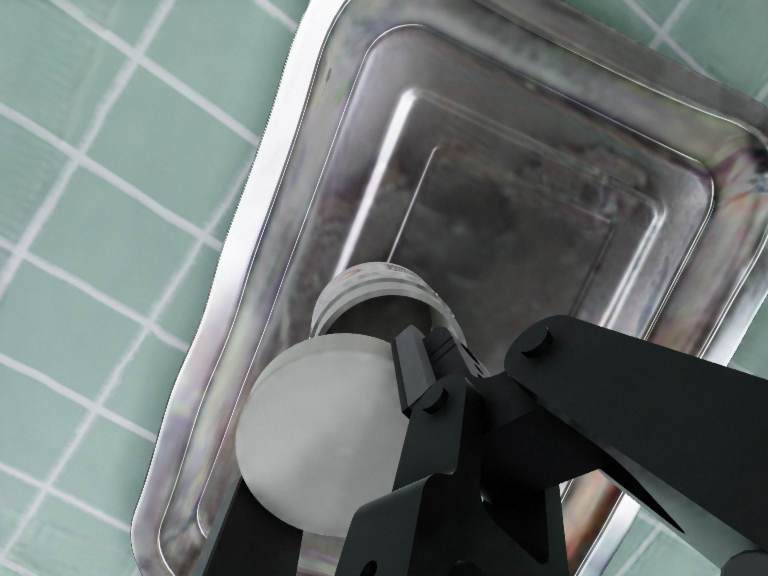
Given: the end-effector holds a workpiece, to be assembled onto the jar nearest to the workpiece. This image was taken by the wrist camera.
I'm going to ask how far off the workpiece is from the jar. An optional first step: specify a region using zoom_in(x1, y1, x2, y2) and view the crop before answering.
zoom_in(50, 116, 510, 576)
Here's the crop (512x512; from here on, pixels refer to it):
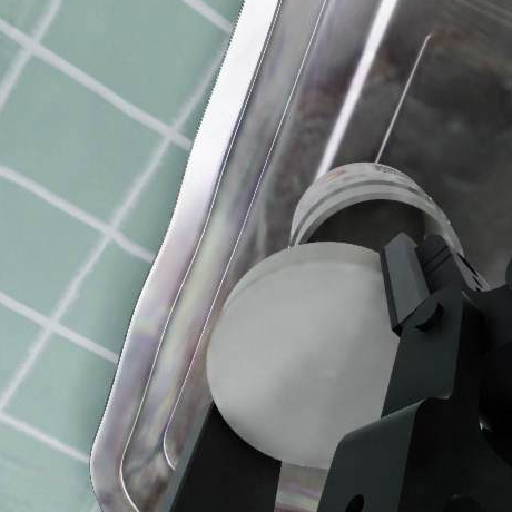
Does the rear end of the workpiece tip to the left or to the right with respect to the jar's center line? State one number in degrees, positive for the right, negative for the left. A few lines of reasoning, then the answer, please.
Leading end at (328, 343)
10 mm back along its center line: (326, 368)
If it were straight, that would be at (329, 365)
The difference has a component of 3.5 px to the left
At about 4.48 px/mm, that's 3.5 / 4.48 = 0.8 mm
Its rear end leans asin(0.8 / 10) = 5° that way, so its leading end points to the right
Final answer: -5
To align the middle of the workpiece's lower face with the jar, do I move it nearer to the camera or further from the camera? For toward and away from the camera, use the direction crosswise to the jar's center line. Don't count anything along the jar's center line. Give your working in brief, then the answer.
Leading end at (328, 343), jar at (379, 279)
Gap along the axis ≈ 8.9 mm
Pushed straight on, it lands at (327, 326)
Its miss has a component of 36.9 px further from the camera
Scale that way ≈ 3.58 px/mm
Offset = 36.9 / 3.58 = 10.3 mm
Final answer: nearer
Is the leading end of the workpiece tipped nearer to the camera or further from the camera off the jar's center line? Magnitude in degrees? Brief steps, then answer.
If it were straight, the workpiece would be seen about 28° from end-on
It's seen about 32° from end-on
Its rear end leans 32 - 28 = 4° further from the camera, so its leading end points nearer to the camera
Final answer: 4° nearer
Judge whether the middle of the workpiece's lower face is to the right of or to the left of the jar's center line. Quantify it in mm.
15.4 mm left
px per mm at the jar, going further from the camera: 3.6
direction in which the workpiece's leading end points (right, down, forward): [-0.04, -0.27, 0.96]
